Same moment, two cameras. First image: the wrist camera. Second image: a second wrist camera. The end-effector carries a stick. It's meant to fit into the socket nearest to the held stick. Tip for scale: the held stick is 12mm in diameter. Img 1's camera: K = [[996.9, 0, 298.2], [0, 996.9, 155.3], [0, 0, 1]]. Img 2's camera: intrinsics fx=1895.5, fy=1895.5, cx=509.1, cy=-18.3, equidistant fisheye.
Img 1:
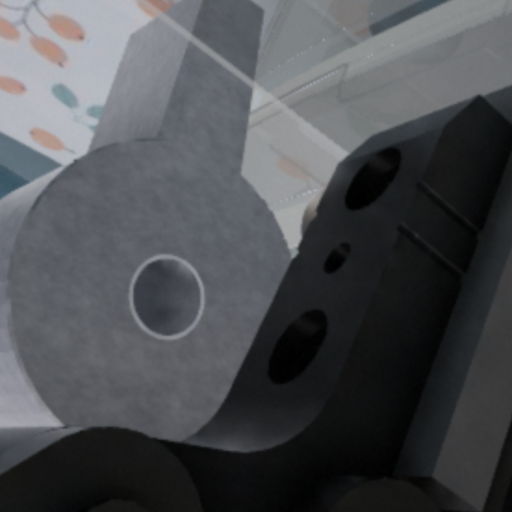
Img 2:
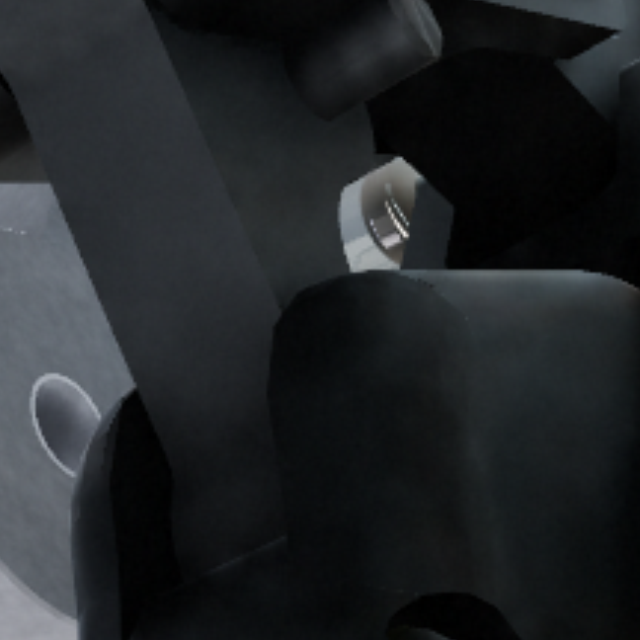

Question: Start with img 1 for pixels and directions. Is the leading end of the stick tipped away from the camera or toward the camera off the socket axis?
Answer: Away
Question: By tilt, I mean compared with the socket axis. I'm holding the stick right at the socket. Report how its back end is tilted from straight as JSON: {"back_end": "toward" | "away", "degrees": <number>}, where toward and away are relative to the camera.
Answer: {"back_end": "toward", "degrees": 5}
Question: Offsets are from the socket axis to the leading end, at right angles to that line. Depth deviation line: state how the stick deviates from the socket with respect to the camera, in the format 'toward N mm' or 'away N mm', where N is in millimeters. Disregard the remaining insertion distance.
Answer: toward 2.0 mm
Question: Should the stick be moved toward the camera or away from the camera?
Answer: away from the camera
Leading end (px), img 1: (336, 231)
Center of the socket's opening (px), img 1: (167, 296)
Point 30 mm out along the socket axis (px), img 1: (267, 276)
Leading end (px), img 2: (386, 222)
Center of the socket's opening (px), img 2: (70, 426)
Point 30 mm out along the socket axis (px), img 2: (264, 329)
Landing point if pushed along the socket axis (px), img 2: (53, 396)
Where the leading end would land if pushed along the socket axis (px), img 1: (152, 276)
